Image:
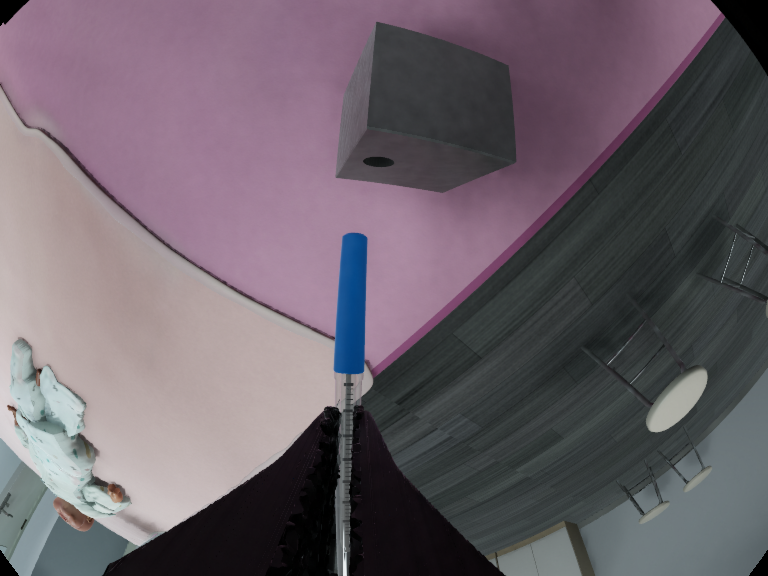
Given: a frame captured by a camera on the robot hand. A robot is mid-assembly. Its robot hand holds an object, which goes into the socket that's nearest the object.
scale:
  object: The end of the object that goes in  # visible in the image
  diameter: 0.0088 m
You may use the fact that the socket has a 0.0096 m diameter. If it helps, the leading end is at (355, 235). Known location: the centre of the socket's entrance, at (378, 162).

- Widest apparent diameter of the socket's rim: 31 px
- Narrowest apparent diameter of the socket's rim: 10 px
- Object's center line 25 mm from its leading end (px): (350, 317)
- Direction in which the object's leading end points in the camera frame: [0.04, -0.99, 0.10]
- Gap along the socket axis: 23 mm
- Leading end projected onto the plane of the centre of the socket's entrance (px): (359, 163)
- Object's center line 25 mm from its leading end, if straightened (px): (350, 317)
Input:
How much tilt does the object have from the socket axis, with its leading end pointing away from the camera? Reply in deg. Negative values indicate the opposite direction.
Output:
9
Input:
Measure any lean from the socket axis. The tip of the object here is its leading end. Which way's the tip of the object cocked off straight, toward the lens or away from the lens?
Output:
Away
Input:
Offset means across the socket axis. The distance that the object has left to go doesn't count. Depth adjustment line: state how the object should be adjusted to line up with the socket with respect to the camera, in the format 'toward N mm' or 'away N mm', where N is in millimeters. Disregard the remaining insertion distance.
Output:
toward 2 mm
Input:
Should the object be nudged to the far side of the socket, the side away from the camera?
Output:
No
